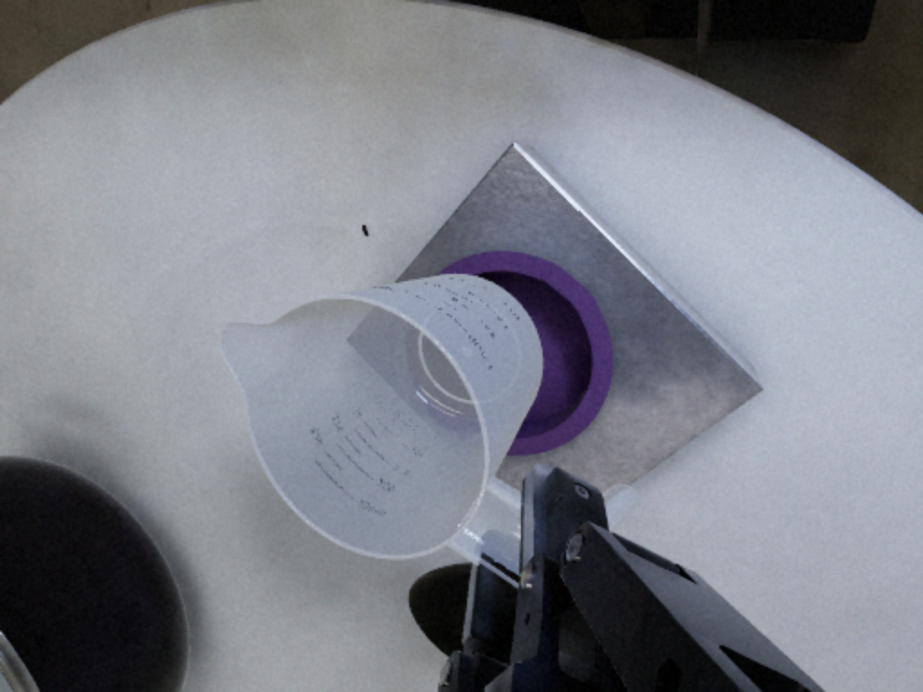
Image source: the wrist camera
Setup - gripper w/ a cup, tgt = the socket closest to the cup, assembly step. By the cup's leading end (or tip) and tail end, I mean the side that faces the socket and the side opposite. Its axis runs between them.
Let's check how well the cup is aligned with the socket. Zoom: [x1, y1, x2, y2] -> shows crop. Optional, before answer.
[210, 90, 650, 530]
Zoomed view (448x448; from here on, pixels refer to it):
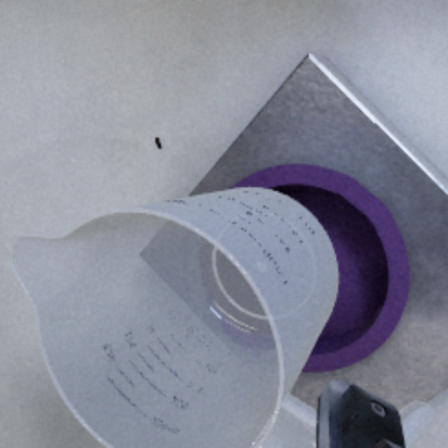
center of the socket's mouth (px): (298, 273)
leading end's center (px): (263, 266)
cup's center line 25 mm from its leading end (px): (237, 285)
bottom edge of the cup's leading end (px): (263, 335)
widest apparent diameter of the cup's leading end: 150 px
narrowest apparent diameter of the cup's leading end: 132 px
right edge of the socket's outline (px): (390, 282)
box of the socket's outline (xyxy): [217, 184, 388, 354]
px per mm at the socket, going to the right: 2.3
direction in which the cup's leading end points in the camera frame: [0.39, -0.27, 0.88]
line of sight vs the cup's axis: 28 degrees
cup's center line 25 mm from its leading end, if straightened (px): (241, 284)
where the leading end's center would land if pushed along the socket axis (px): (267, 262)
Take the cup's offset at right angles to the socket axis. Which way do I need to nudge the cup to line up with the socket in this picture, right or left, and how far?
Right, 13.7 mm
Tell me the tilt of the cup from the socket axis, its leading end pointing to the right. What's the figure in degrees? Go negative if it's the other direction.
4
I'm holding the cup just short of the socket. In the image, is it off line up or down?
up
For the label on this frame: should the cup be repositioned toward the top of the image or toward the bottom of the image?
Bottom
